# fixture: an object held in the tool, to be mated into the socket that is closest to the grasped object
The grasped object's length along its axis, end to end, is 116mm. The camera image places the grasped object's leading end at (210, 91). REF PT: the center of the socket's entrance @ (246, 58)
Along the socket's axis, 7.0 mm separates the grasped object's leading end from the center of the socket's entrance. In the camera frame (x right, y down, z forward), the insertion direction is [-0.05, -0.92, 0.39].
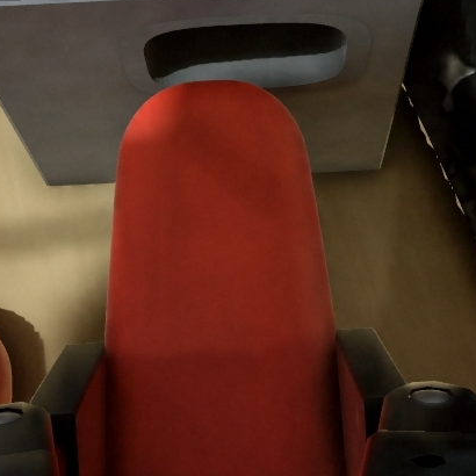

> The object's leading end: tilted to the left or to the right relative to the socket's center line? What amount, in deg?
0°

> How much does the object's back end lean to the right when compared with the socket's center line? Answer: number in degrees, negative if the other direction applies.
0

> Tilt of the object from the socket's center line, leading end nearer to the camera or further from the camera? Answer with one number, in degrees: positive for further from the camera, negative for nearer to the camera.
-5

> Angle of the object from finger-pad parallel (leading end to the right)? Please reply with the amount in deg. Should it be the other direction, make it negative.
0
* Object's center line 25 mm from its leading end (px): (216, 219)
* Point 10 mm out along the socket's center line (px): (248, 104)
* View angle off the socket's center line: 58°
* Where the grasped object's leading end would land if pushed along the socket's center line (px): (209, 59)
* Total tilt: 5°
